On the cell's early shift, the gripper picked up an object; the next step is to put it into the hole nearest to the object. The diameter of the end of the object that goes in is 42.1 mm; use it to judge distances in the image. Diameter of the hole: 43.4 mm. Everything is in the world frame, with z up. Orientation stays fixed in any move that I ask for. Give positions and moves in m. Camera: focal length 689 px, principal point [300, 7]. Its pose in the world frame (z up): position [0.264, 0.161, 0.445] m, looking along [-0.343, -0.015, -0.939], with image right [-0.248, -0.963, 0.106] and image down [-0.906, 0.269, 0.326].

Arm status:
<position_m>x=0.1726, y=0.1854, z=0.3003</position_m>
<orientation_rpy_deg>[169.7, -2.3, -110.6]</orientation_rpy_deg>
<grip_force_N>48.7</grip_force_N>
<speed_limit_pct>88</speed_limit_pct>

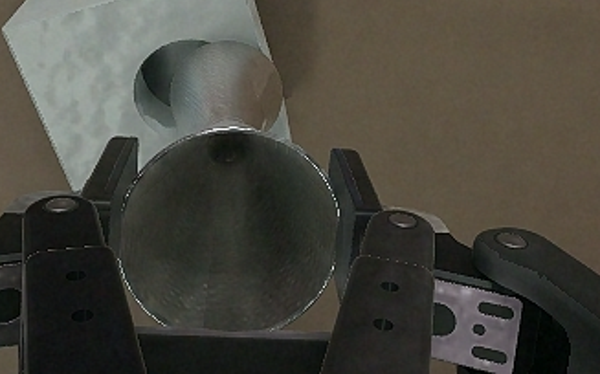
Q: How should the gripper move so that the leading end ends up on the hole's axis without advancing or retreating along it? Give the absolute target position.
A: x=0.1756, y=0.1984, z=0.3003
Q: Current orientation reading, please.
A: [169.7, -2.3, -110.6]
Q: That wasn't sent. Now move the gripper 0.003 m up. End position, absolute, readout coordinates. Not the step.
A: x=0.1726, y=0.1854, z=0.3033
